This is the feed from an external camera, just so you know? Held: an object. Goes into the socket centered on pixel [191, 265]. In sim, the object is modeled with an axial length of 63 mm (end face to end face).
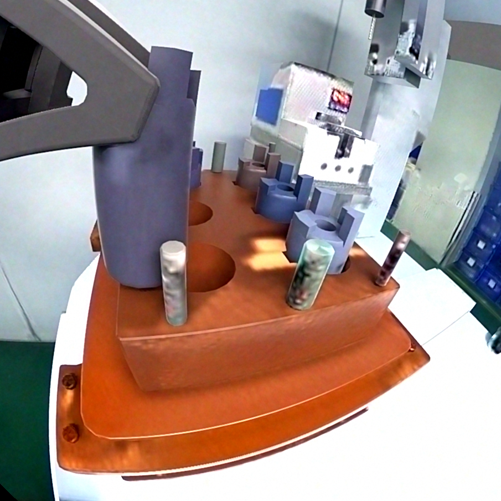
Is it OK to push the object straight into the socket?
No. Swing the object's top 4° to the near side, pivoting on its leading end. Shift the object 1.60 cm right and 0.40 cm to the far side. Then guide it straight in.
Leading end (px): (146, 261)
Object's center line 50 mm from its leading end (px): (145, 102)
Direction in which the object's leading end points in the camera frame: [-0.16, 0.88, 0.44]
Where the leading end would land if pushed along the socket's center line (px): (148, 274)
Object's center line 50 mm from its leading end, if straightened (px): (144, 102)
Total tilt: 4°
